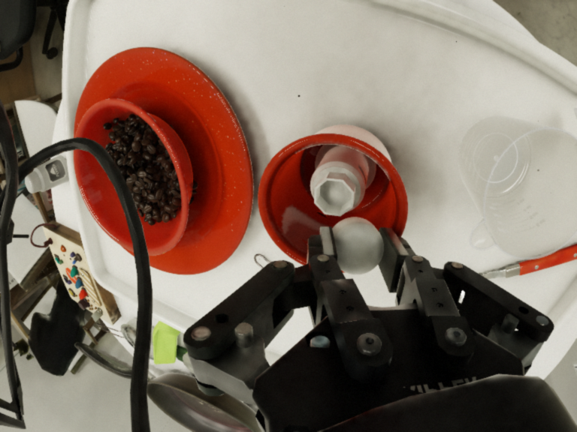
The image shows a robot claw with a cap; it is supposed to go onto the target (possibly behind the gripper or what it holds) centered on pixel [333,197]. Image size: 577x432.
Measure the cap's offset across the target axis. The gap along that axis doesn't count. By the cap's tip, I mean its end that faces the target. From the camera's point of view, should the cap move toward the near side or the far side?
Toward the near side.
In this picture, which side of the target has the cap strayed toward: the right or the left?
It has strayed toward the right.
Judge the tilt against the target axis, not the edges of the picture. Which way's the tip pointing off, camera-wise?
Away from the camera.
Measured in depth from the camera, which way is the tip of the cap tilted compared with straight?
Away from the camera
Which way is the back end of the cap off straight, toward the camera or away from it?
Toward the camera, by 23°.
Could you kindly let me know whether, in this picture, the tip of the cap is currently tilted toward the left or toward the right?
The tip is tilted toward the left.
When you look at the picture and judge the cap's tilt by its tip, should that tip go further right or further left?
The tip should go further right.
